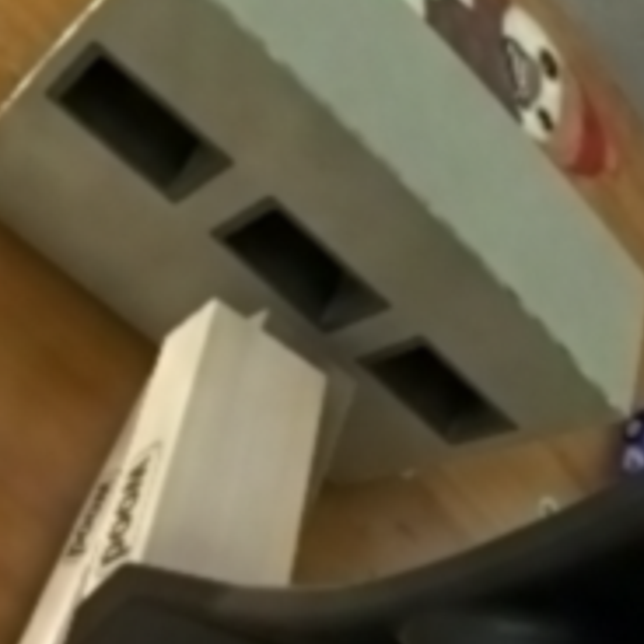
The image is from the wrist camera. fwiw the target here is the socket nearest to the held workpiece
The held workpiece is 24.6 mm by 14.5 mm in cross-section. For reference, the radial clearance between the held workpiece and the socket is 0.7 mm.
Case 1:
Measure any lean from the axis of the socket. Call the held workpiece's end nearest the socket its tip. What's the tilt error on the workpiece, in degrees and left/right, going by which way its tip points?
8.3° left
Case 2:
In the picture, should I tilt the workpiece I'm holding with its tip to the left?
No
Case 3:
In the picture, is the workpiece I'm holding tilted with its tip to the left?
Yes
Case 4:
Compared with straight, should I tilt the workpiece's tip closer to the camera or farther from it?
Closer to the camera.
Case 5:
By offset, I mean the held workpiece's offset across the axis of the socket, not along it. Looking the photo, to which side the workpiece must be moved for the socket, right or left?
Right
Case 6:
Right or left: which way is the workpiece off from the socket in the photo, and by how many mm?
Left, 1.9 mm
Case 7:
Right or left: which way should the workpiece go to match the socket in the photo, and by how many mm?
Right, 1.9 mm
